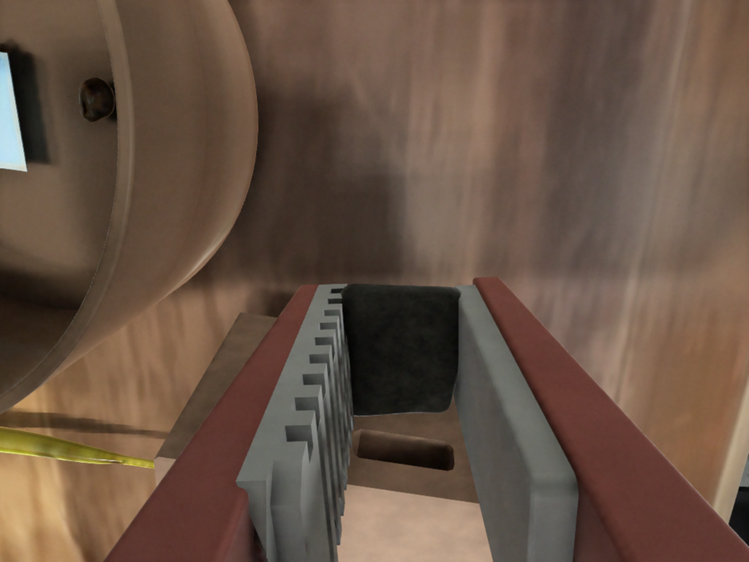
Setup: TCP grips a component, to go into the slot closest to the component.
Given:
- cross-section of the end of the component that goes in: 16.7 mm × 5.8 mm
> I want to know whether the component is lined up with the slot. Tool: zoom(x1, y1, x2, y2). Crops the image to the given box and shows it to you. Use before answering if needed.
zoom(210, 210, 520, 520)
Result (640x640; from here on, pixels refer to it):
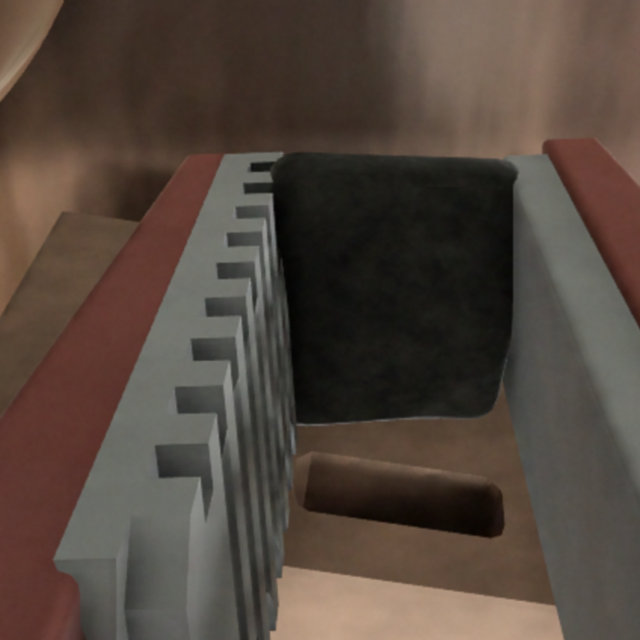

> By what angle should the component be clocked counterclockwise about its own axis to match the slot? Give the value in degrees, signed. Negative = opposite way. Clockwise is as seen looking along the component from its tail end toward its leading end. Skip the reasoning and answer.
-4

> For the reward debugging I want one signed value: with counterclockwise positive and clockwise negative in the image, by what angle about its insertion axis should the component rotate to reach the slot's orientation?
-4°

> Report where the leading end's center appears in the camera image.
(388, 410)

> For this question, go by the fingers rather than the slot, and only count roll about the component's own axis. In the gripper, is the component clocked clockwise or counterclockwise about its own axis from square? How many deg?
Counterclockwise, 1°

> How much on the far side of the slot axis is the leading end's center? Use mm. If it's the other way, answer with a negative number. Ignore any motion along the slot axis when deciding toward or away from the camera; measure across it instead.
-2.8

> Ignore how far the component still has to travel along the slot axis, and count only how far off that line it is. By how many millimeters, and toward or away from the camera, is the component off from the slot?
2.8 mm toward the camera.

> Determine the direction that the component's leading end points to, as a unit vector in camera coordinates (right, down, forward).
[-0.02, 0.86, 0.51]

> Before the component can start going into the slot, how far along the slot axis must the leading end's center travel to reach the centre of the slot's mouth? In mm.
10.8 mm

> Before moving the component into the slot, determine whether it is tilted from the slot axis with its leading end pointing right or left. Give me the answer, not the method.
Right

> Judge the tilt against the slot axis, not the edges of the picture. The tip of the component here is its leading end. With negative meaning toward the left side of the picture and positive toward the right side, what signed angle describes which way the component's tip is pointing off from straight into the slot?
+6°

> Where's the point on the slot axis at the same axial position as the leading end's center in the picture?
(421, 392)

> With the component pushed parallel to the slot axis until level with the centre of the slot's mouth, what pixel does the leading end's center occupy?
(367, 512)

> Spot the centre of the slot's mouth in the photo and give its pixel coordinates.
(398, 493)

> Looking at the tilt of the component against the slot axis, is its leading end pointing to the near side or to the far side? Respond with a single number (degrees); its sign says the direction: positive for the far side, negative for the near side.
4

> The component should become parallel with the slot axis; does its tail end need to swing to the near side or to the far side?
Far side
